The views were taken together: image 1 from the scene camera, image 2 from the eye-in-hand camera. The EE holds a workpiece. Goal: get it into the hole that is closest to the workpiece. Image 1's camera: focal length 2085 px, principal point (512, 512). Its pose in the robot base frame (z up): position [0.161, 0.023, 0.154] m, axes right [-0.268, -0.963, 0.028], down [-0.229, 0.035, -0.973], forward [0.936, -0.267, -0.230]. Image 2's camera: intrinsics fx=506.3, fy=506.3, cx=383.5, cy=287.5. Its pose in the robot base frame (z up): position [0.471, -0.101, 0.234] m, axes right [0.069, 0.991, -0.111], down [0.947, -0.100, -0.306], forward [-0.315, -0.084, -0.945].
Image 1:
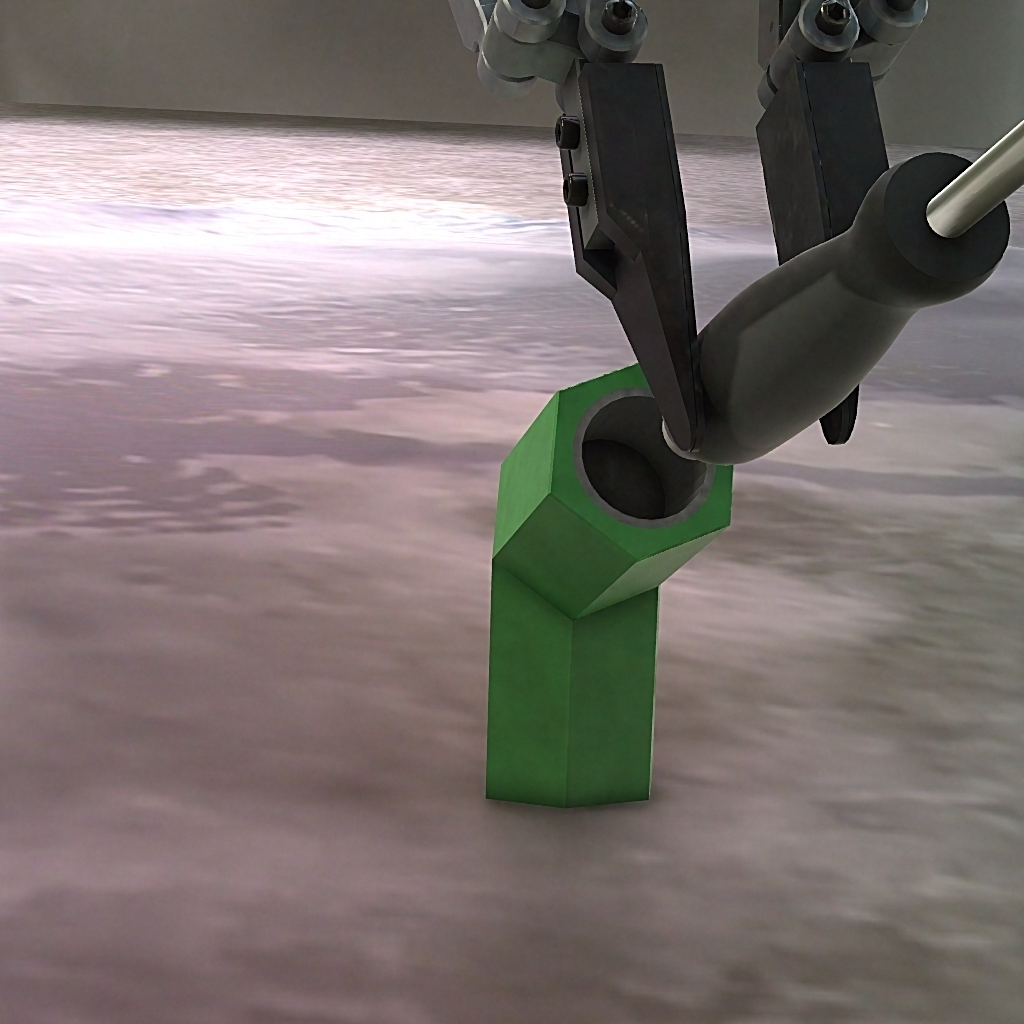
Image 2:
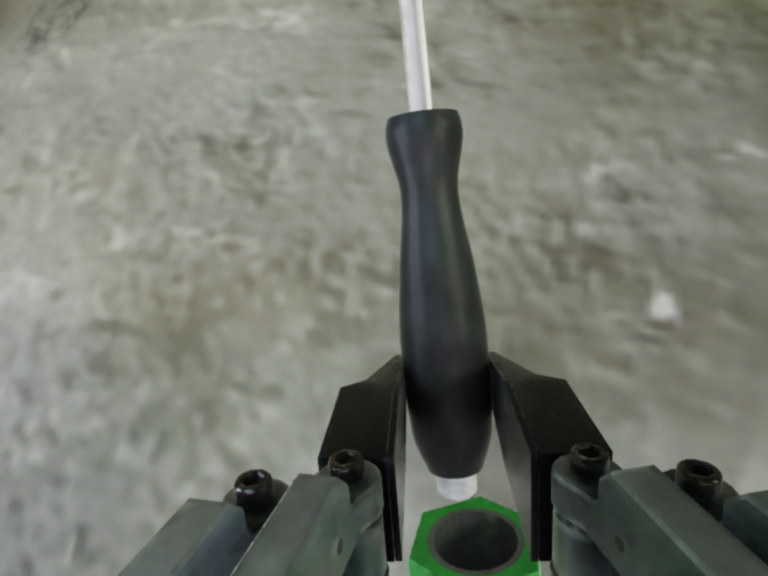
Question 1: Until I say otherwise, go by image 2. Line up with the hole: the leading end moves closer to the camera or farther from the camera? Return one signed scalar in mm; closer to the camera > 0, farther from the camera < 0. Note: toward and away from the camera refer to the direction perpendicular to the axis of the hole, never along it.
0.3

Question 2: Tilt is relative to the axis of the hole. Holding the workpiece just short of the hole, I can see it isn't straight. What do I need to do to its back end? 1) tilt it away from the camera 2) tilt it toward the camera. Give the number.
2

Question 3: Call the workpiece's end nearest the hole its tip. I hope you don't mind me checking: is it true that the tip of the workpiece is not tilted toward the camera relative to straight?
No
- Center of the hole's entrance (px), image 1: (644, 457)
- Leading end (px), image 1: (690, 430)
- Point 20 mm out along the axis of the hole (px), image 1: (681, 417)
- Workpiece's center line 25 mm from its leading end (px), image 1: (744, 386)
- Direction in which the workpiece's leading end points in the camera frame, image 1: [-0.25, 0.24, 0.94]
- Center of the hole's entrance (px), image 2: (474, 538)
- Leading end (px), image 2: (457, 490)
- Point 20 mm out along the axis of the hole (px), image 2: (468, 472)
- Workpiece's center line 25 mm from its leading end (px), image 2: (449, 400)
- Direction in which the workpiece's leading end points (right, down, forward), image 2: [0.11, 0.98, 0.15]
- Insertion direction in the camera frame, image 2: [0.12, 0.97, 0.21]
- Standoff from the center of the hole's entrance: 14.7 mm
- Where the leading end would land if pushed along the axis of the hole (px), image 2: (462, 538)
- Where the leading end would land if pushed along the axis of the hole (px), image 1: (663, 458)
